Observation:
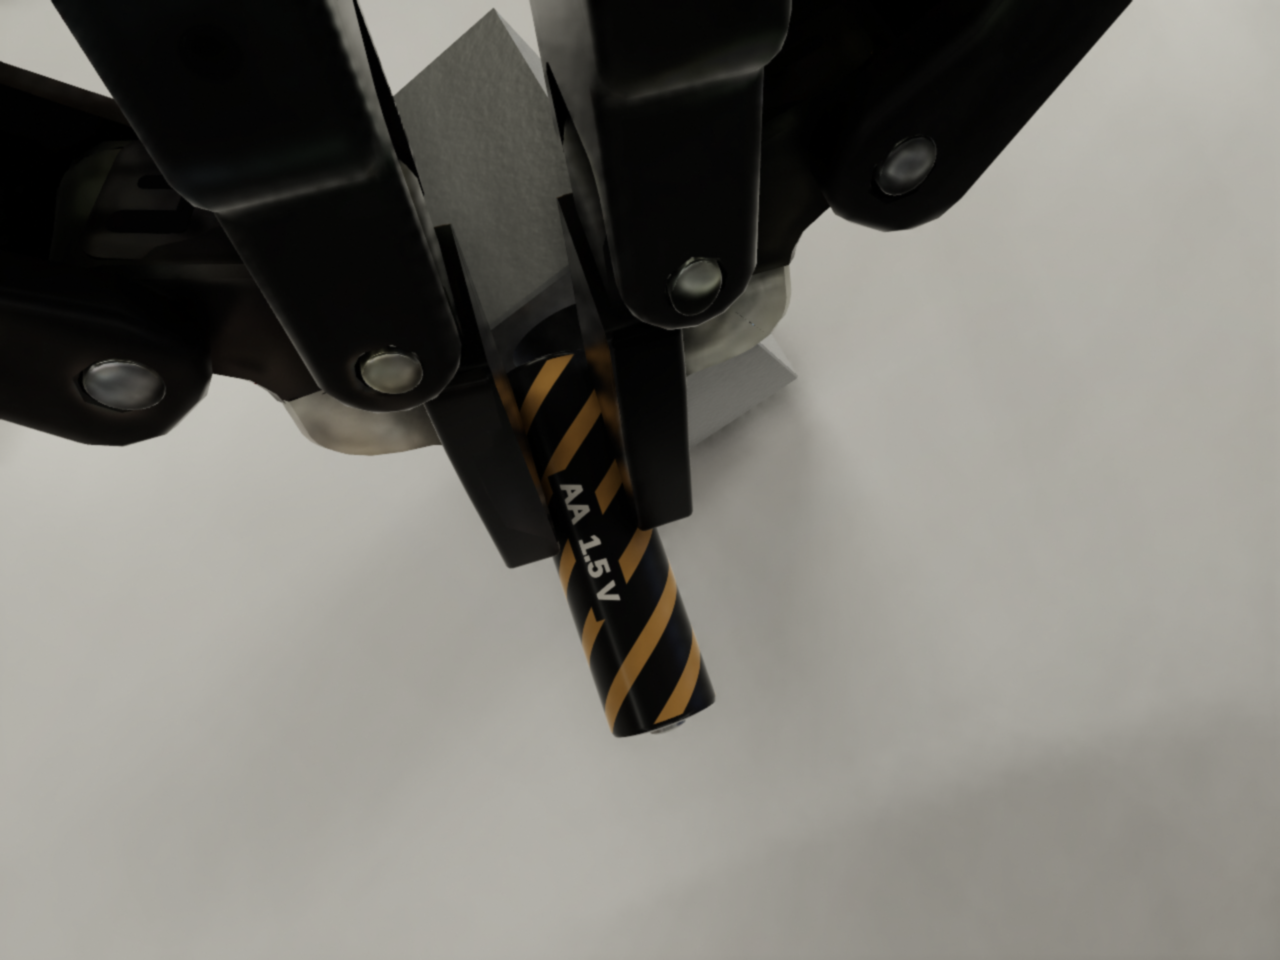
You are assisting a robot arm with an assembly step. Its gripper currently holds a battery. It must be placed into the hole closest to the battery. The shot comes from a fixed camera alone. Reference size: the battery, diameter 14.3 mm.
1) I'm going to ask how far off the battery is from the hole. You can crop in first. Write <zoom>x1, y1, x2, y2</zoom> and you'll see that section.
<zoom>390, 260, 890, 760</zoom>
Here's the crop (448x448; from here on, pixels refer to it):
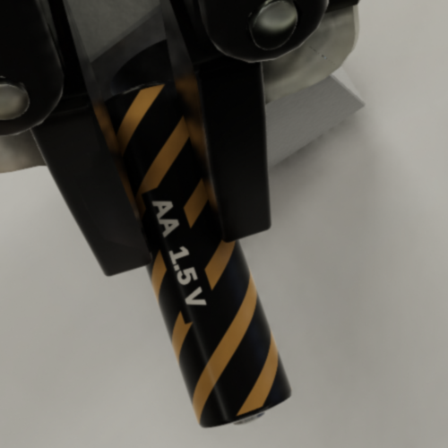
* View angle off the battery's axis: 75°
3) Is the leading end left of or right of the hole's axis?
Left
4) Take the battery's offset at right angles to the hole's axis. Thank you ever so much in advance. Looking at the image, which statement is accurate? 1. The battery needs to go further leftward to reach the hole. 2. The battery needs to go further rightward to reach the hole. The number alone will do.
2
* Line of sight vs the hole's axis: 66°
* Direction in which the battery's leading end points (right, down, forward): [-0.33, -0.94, 0.11]
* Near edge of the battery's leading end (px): (130, 86)
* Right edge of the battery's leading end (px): (184, 81)
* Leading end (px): (139, 97)
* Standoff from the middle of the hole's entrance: 3.1 mm
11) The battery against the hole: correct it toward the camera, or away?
away
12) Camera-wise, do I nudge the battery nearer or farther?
farther
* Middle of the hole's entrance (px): (158, 68)
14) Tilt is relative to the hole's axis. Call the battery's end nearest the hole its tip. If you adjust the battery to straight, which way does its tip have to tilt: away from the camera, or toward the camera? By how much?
Away from the camera, 8 degrees
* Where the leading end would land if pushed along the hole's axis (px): (130, 81)
